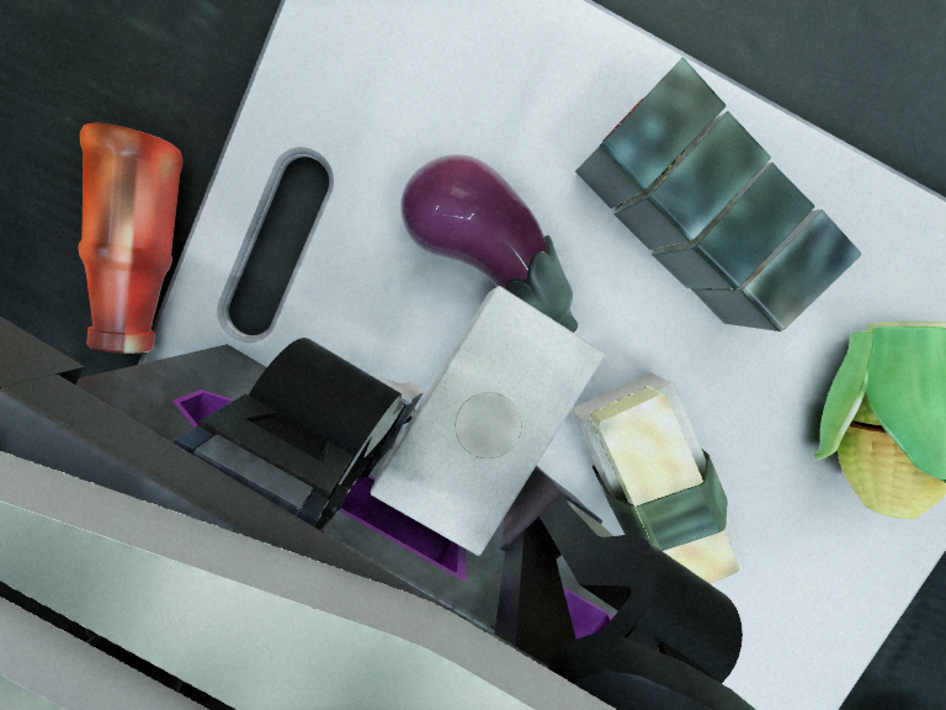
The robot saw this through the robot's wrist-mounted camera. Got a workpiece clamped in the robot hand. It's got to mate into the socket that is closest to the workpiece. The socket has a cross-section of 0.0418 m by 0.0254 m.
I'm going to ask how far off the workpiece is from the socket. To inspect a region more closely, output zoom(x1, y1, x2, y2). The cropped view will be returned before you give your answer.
zoom(180, 180, 650, 650)
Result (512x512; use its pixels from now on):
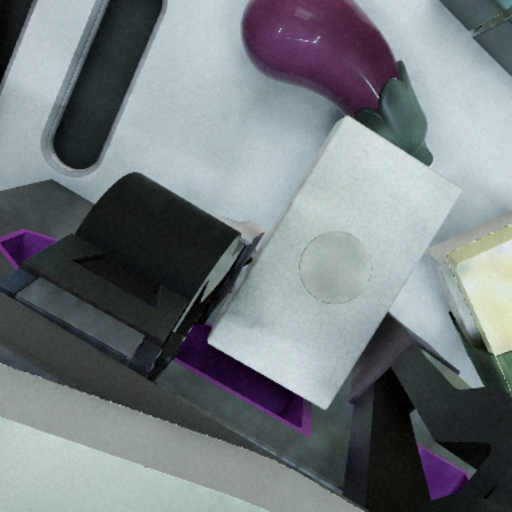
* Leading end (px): [267, 362]
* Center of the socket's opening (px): [242, 368]
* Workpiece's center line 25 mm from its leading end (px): [312, 289]
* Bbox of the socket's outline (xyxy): [167, 315, 303, 429]
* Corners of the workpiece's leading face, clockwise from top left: [215, 317], [320, 377], [326, 412], [204, 343]
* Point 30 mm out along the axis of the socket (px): [295, 284]
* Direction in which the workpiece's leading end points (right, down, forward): [-0.53, 0.85, 0.01]
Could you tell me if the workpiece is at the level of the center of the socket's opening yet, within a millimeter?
No
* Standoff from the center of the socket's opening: 5.8 mm
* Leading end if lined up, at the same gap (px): [252, 352]
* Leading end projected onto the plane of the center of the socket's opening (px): [257, 377]
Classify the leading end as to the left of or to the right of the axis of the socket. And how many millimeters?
Right, 5.3 mm
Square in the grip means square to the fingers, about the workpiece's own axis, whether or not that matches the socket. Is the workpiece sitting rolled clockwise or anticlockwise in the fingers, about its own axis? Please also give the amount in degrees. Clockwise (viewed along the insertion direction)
0°
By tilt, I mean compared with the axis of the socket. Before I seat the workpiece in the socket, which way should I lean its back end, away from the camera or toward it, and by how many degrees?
Toward the camera, by 6 degrees.
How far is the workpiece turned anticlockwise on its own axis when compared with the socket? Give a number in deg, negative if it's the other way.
0
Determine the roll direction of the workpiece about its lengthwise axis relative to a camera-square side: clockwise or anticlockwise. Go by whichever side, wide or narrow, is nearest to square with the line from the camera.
Anticlockwise
